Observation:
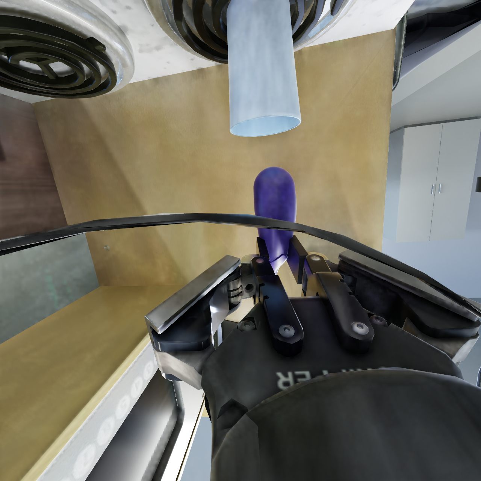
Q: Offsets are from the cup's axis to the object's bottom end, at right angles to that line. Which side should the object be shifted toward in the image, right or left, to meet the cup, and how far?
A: Left, 4 mm

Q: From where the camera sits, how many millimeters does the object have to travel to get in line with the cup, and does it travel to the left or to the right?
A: 4 mm, to the left

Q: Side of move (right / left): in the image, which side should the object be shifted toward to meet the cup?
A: Left

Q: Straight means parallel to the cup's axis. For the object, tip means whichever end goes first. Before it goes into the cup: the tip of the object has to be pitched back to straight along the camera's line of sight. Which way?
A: Away from the lens
